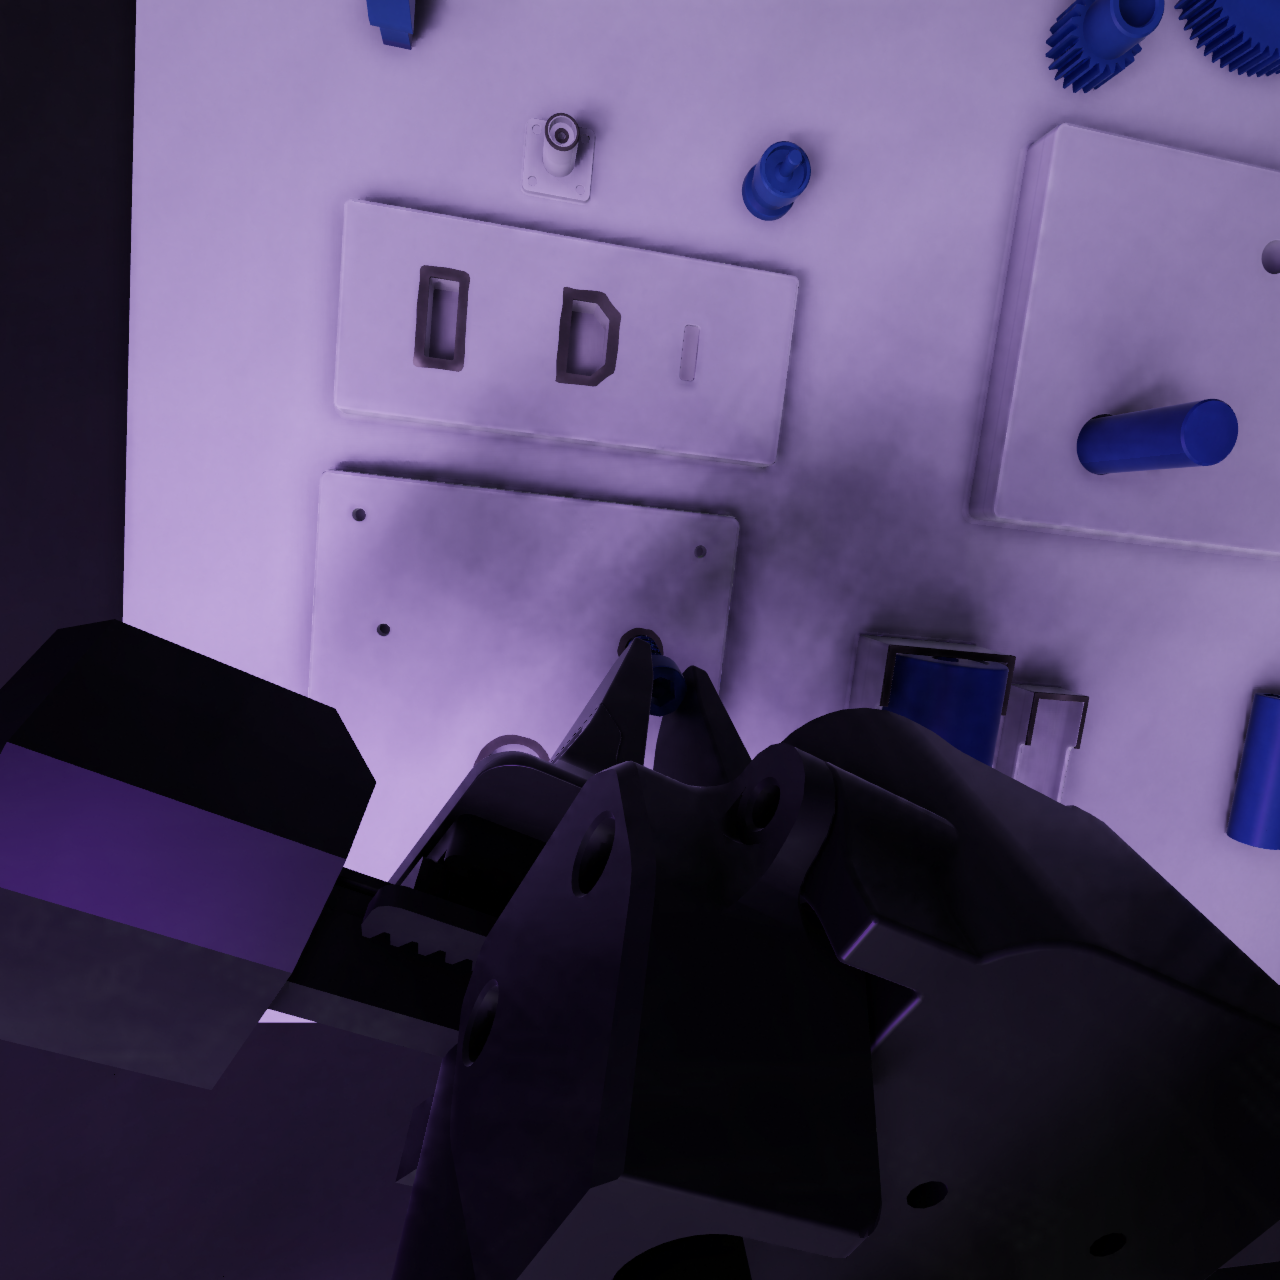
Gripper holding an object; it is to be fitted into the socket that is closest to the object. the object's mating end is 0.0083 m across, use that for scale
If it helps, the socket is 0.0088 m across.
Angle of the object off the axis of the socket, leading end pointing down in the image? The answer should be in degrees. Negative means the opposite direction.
-10.5

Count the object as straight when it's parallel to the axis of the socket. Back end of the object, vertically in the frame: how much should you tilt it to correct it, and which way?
10.5°, up

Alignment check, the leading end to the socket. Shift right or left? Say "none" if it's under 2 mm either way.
none

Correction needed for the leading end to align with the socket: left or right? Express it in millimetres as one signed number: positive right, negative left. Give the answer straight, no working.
1.3

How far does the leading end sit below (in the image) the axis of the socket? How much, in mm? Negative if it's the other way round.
-2.0
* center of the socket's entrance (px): (640, 650)
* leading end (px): (641, 649)
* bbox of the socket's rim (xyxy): [624, 634, 656, 666]
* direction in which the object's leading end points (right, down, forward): [-0.13, -0.33, 0.94]

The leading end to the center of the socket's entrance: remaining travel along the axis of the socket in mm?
Unclear when looking along the axis: roughly 0 to 17 mm. A side view would settle it.
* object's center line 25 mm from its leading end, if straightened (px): (658, 666)
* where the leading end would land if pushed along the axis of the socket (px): (635, 643)
